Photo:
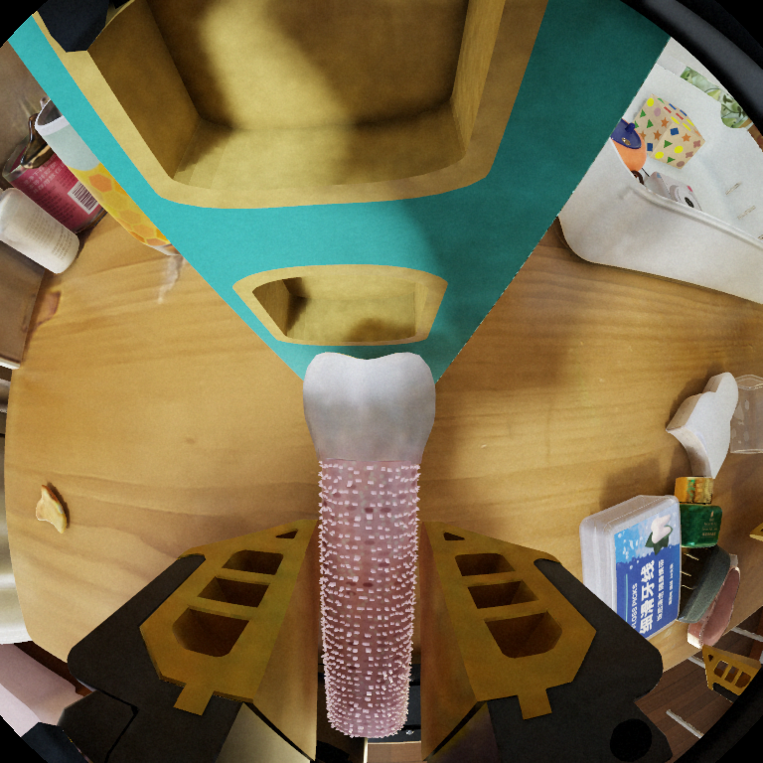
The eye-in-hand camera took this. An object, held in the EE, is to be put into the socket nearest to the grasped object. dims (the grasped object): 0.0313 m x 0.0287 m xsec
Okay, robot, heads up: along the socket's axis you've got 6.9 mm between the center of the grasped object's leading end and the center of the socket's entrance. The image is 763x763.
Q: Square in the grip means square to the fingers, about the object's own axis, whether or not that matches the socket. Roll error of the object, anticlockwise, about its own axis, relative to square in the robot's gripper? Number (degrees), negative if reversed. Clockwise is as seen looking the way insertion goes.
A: 5
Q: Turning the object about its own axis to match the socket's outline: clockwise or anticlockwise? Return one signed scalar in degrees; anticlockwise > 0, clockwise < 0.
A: -4
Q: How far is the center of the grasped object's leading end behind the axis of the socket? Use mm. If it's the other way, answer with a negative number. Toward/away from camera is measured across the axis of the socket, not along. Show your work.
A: Leading end at [373, 363], socket at [344, 315]
Gap along the axis ≈ 6.9 mm
Pushed straight in, it lands at [373, 336]
Its miss has a component of 20.4 px away from the viewer
Scale that way ≈ 1.53 px/mm
Offset = 20.4 / 1.53 = 13.3 mm
Answer: 13.3
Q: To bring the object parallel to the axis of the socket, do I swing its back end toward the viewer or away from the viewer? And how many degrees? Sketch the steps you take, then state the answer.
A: If it were straight, the object would be seen about 75° from end-on
It's seen about 80° from end-on
Its back end leans 80 - 75 = 5° away from the viewer, so its leading end points toward the viewer
Answer: Toward, 5°
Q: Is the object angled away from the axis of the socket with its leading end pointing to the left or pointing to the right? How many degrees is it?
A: Right, 1°
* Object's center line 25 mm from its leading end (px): [371, 465]
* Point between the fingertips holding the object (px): [370, 531]
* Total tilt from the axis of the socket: 5°
